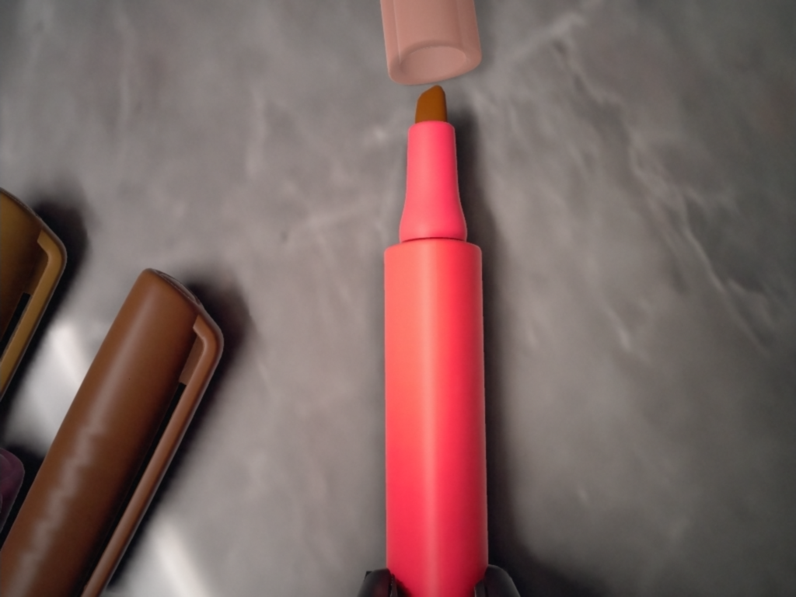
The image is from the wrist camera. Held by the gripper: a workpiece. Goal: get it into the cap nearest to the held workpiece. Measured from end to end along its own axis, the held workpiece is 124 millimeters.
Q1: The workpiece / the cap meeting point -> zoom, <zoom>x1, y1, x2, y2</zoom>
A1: <zoom>310, 0, 560, 250</zoom>
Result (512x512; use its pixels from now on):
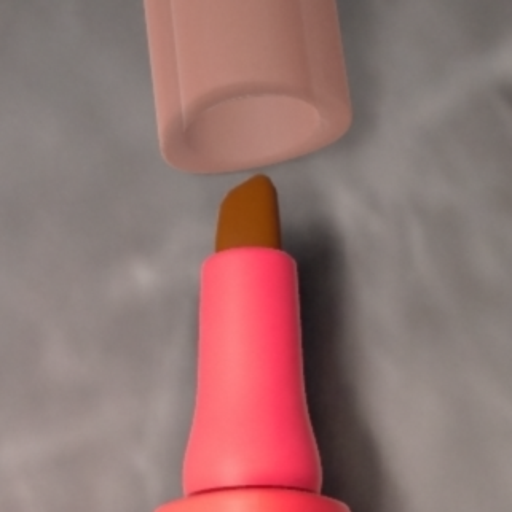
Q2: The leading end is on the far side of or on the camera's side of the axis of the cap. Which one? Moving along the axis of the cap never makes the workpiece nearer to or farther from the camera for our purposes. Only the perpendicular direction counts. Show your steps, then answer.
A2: Leading end at (253, 173), cap at (251, 130)
Gap along the axis ≈ 4.3 mm
Pushed straight in, it lands at (246, 120)
Its miss has a component of 10.9 px towards the camera
Scale that way ≈ 5.77 px/mm
Offset = 10.9 / 5.77 = 1.9 mm
So: camera's side
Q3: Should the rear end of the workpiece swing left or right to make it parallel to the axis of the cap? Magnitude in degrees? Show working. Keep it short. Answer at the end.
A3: Leading end at (253, 173)
20 mm back along its center line: (256, 424)
If it were straight, that would be at (285, 422)
The difference has a component of 28.1 px left
At about 13.09 px/mm, that's 28.1 / 13.09 = 2.1 mm
Its rear end leans asin(2.1 / 20) = 6° that way, so its leading end points right
So: right, 6°
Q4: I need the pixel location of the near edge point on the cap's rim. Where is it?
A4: (247, 99)
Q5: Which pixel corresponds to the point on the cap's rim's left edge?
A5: (185, 141)
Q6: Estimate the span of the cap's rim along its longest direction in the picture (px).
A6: 134 px
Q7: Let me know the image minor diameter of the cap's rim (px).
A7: 60 px
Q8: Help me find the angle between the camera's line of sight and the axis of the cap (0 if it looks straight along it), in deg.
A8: 65°
